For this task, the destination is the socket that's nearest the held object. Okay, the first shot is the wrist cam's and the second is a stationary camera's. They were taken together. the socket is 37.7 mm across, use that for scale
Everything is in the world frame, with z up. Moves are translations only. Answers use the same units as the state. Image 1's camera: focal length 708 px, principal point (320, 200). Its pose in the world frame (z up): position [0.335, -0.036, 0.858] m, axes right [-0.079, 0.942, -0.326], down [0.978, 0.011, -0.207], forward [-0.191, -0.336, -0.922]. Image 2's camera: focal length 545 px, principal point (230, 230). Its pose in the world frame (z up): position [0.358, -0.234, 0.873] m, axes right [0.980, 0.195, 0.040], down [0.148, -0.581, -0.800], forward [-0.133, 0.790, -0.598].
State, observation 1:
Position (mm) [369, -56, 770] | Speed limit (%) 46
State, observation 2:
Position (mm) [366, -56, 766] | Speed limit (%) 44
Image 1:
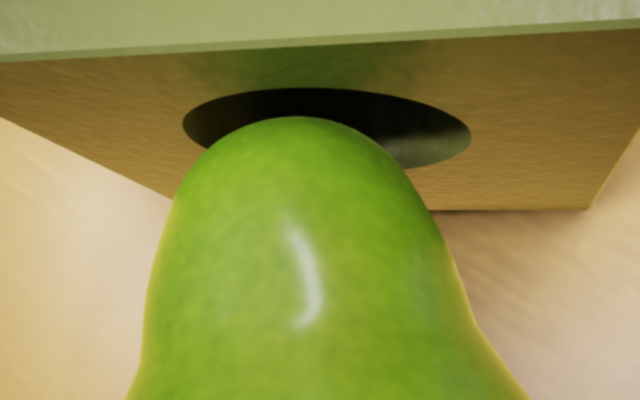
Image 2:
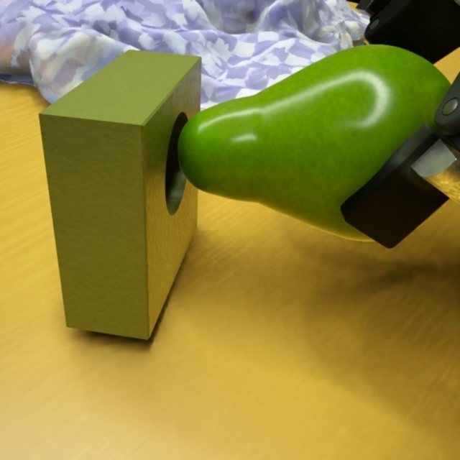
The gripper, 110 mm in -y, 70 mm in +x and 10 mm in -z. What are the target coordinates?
[436, -166, 756]
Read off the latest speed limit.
44%
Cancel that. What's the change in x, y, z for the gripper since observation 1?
[-3, 0, -4]
